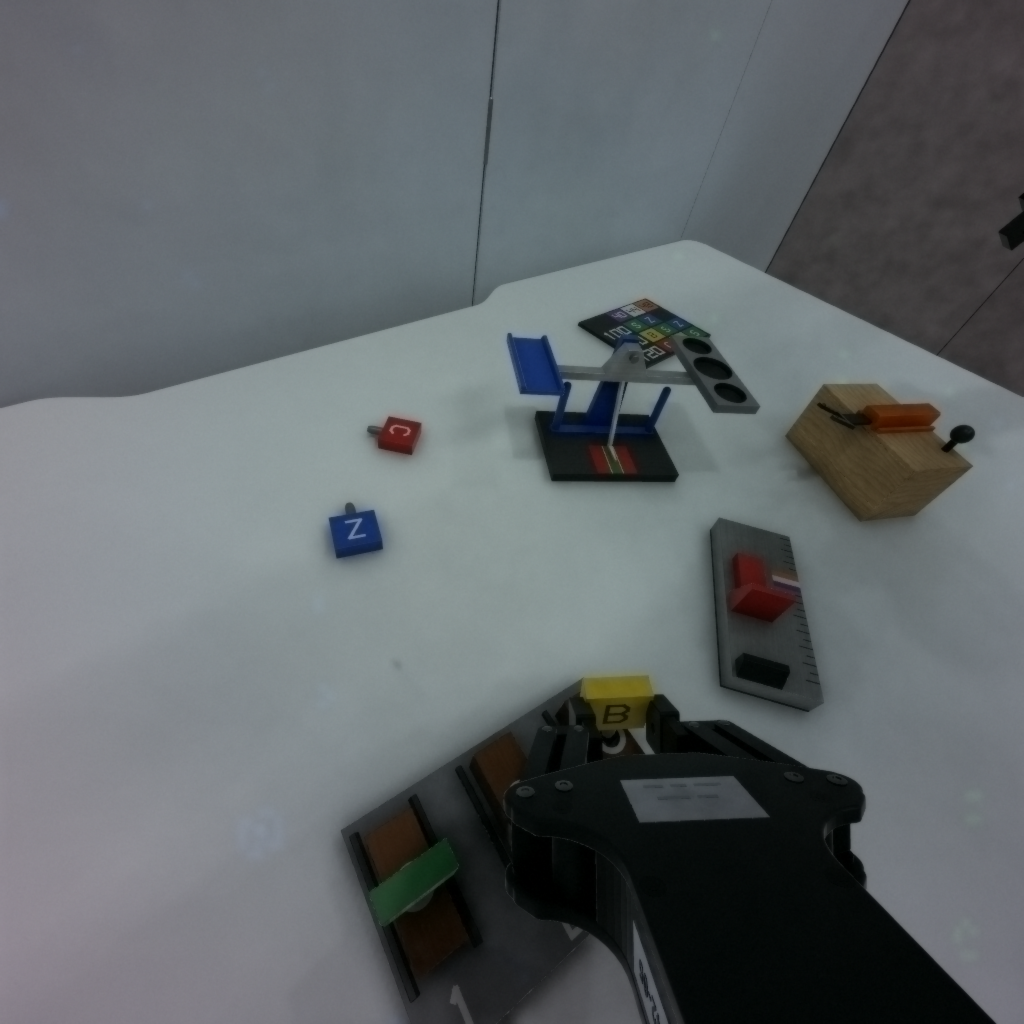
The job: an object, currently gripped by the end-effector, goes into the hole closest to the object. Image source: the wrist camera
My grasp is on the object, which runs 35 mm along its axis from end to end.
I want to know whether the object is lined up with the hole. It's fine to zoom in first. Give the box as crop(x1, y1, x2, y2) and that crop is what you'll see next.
crop(550, 670, 650, 770)
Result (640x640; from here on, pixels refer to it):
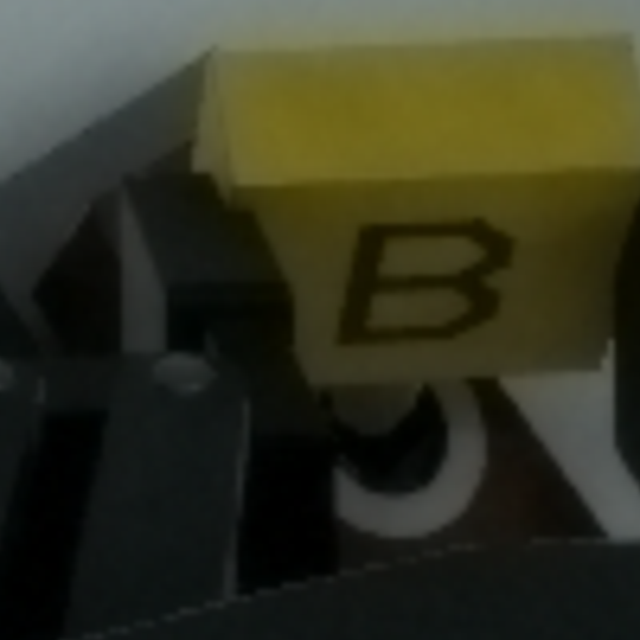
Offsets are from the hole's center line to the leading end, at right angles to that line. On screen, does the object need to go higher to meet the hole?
No
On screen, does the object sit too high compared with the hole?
Yes
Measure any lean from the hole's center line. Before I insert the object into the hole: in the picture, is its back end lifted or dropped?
Lifted
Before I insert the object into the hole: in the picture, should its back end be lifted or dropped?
Dropped
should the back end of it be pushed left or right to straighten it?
right
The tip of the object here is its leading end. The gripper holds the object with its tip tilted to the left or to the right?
The tip is tilted to the right.
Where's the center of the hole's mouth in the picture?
[384, 425]
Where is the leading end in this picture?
[367, 402]
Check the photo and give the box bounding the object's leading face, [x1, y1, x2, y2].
[327, 365, 406, 440]
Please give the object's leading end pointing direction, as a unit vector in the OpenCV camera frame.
[0.00, 0.79, 0.62]
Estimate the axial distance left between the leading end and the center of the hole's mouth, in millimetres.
2 mm
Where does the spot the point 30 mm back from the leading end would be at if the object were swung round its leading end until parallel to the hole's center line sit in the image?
[517, 244]
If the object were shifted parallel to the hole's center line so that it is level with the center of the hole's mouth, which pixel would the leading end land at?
[357, 412]
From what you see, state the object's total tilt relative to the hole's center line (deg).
14°
